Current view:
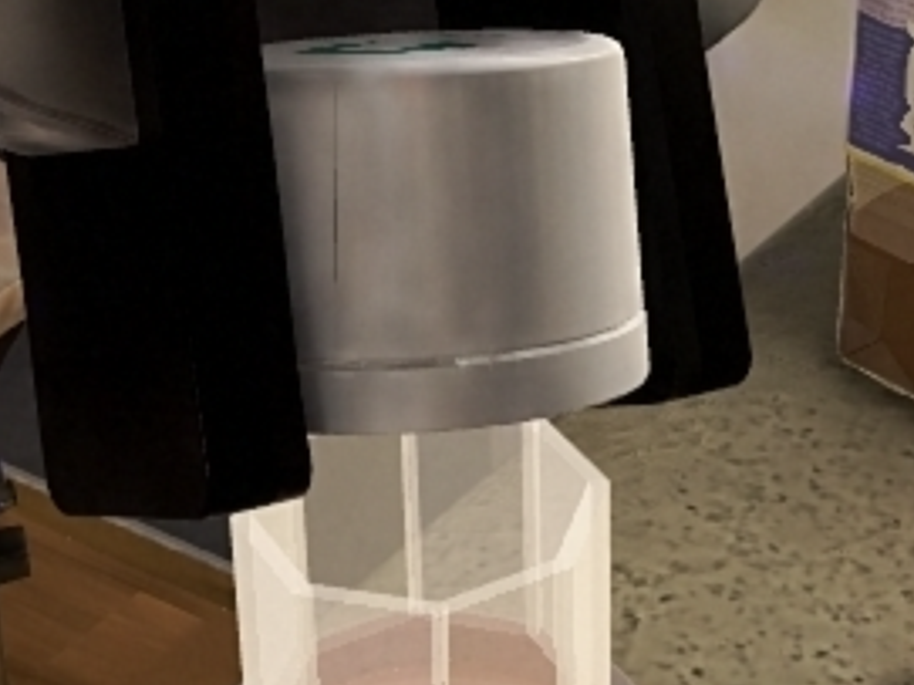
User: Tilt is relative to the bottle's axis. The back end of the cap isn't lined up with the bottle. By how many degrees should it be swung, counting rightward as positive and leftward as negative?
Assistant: +2°

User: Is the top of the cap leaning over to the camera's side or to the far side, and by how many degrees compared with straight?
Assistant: To the far side, 22 degrees.

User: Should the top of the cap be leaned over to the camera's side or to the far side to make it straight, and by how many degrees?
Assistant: To the camera's side, 22 degrees.
